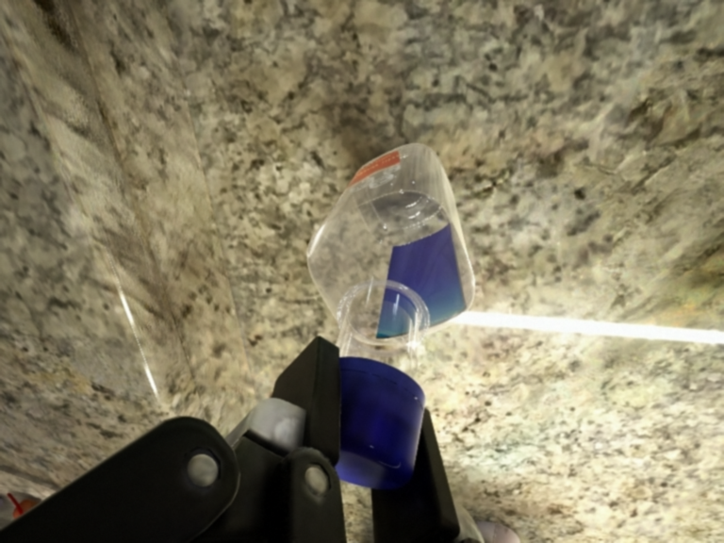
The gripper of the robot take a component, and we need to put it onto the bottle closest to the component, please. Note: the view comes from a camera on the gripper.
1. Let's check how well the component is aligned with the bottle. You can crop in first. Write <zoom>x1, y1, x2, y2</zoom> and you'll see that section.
<zoom>250, 293, 500, 543</zoom>
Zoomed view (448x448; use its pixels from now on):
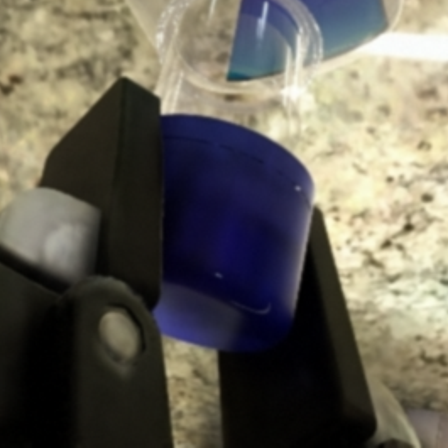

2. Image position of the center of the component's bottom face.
(217, 169)

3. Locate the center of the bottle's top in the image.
(224, 122)

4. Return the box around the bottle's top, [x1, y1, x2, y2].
[149, 61, 301, 177]

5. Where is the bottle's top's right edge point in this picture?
(300, 137)

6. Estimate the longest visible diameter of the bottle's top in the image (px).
153 px

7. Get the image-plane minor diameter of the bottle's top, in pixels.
114 px

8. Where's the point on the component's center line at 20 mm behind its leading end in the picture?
(181, 299)

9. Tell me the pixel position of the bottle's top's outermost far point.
(215, 176)

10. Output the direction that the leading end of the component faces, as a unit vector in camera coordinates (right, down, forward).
[0.27, -0.69, 0.68]

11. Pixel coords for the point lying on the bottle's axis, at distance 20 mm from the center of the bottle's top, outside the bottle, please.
(207, 222)

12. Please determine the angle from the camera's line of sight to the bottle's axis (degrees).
43°

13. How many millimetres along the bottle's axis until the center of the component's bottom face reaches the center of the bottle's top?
6.6 mm

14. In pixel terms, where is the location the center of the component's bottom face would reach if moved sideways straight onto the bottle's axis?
(219, 152)

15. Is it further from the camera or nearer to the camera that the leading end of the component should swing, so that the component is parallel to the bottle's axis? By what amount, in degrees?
Further, 17°

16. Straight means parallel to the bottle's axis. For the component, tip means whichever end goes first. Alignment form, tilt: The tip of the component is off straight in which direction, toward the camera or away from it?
The tip is off straight by 17° toward the camera.

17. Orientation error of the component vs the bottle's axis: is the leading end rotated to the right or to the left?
Right

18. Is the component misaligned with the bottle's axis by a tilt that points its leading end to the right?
Yes

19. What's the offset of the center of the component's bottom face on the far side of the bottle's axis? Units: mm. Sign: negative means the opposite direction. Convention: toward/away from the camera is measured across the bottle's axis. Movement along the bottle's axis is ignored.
3.8
